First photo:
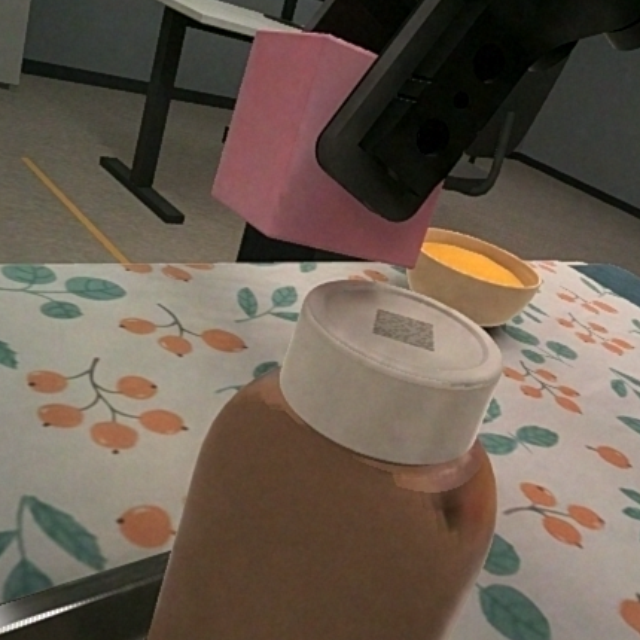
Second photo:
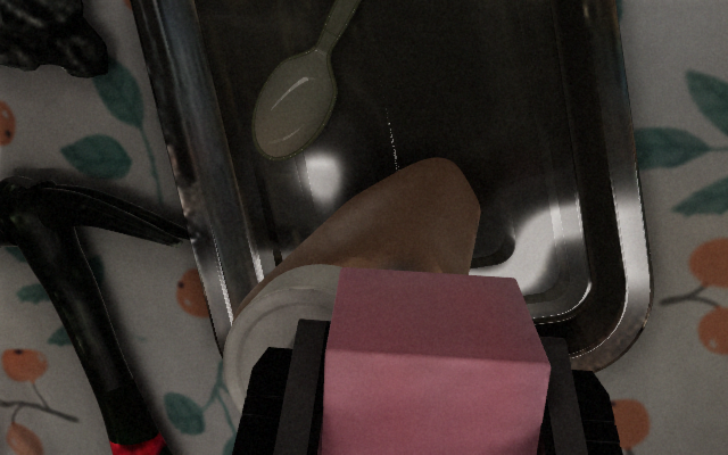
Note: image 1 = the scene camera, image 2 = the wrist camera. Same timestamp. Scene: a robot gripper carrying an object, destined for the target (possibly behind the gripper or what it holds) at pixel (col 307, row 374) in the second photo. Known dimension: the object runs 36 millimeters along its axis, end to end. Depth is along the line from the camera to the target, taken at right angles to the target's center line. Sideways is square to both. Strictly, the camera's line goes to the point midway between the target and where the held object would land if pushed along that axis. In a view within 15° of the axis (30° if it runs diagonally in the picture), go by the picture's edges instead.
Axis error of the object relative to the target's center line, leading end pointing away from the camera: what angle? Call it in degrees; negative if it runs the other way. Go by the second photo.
-1.3

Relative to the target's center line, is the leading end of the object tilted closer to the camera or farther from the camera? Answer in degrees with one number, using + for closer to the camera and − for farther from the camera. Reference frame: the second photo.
1.3

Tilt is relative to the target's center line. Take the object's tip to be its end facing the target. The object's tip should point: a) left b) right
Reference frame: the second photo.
b

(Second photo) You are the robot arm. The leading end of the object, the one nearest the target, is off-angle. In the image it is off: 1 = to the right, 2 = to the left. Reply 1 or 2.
2

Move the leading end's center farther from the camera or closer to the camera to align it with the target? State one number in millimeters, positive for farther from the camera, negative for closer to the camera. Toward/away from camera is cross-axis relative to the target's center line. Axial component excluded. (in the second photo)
21

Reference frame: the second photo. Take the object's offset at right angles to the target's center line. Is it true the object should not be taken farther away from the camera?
No
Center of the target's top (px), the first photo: (407, 324)
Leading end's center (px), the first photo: (308, 232)
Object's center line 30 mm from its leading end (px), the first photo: (352, 90)
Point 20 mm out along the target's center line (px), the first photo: (441, 230)
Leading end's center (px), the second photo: (422, 345)
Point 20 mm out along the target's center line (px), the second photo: (281, 415)
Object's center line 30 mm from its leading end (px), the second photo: (428, 427)
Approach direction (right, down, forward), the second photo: [0.19, -0.23, 0.96]
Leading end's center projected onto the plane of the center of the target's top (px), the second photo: (426, 333)
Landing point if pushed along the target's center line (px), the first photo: (300, 260)
